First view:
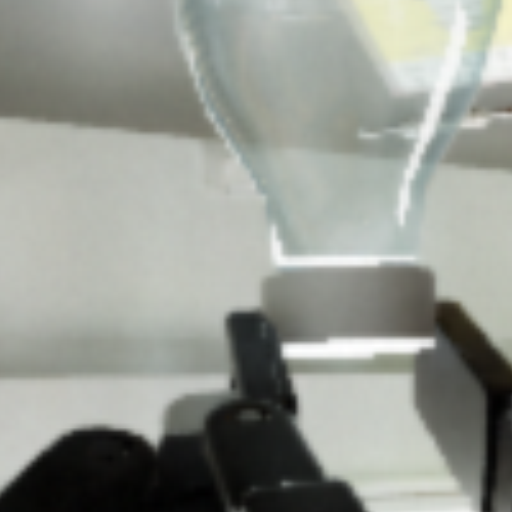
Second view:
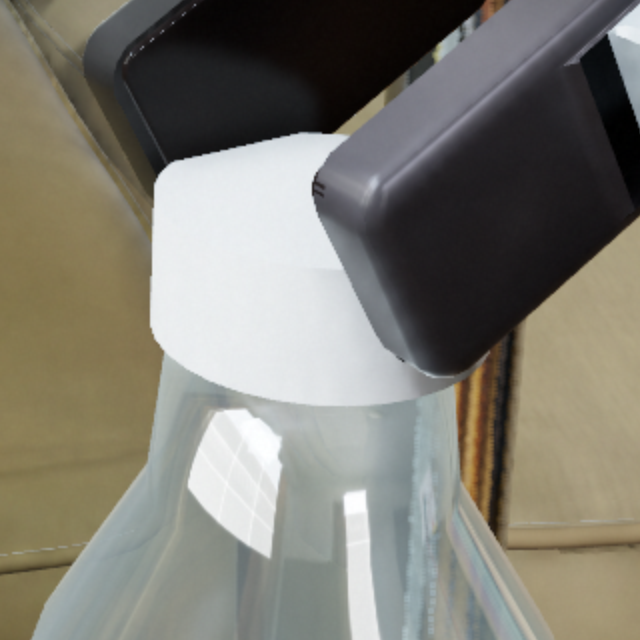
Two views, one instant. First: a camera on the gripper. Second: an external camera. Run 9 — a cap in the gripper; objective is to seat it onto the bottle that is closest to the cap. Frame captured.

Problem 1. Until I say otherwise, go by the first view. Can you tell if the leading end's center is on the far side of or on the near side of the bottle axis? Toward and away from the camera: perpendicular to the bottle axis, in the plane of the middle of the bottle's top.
Near side

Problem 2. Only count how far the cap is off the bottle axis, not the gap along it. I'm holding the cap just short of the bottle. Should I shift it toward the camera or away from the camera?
I should shift it away from the camera.
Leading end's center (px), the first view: [345, 278]
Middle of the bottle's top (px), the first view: [347, 264]
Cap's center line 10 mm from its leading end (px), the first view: [349, 337]
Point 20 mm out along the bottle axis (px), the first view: [352, 379]
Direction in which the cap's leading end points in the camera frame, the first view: [-0.03, -0.98, 0.18]
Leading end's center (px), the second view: [320, 323]
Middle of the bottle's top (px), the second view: [308, 360]
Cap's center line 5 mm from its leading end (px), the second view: [323, 271]
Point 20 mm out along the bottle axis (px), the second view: [318, 145]
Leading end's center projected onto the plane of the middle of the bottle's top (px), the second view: [318, 352]
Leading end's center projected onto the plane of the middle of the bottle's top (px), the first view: [345, 262]
